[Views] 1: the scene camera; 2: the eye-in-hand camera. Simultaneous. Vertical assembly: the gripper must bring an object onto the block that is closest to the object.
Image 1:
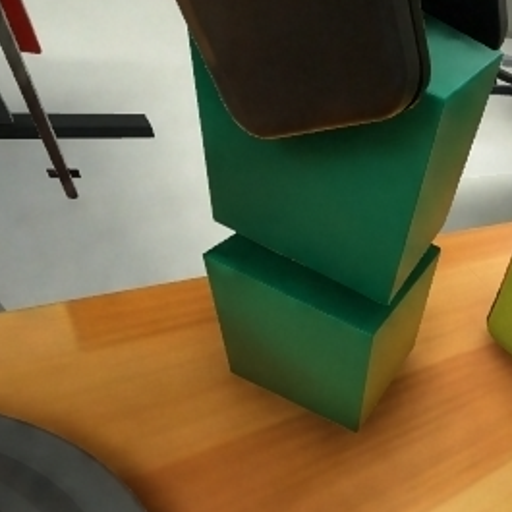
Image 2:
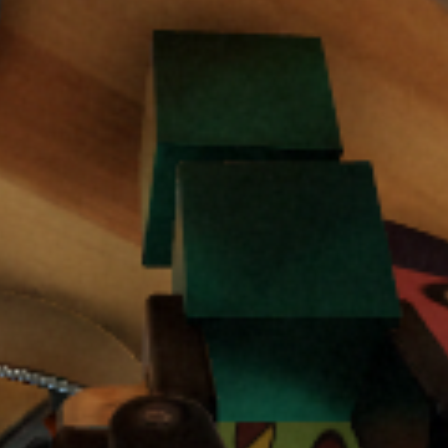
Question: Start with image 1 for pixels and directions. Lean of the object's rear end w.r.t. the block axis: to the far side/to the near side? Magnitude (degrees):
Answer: near side, 1°
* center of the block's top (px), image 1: [336, 249]
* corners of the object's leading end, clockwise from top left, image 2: [178, 160], [372, 159], [341, 275], [170, 276]
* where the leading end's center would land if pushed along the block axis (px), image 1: [344, 236]
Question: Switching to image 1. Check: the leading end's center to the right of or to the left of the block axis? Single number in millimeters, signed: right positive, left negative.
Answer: 1
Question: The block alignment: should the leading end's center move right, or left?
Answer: left
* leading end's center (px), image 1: [345, 223]
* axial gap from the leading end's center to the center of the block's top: 3 mm
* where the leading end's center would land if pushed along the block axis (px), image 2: [263, 209]
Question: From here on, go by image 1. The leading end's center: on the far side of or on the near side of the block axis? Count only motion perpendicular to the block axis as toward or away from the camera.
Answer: far side
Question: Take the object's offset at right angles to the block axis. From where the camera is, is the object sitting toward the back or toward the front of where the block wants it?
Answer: back
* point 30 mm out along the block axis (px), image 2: [251, 358]
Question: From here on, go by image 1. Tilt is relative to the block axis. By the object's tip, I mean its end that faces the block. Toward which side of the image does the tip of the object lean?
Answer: Left
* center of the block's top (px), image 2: [237, 212]
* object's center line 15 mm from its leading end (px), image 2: [273, 295]
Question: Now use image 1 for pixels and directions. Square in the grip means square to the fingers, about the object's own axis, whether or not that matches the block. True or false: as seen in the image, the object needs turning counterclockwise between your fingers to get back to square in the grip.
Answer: False
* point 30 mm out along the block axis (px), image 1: [348, 34]
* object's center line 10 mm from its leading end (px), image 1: [353, 168]
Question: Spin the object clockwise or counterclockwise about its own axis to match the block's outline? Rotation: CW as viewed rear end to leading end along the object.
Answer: clockwise
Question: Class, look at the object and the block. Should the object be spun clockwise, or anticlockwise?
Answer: clockwise
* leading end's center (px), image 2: [264, 221]
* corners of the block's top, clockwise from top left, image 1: [198, 253], [309, 183], [443, 247], [372, 336]
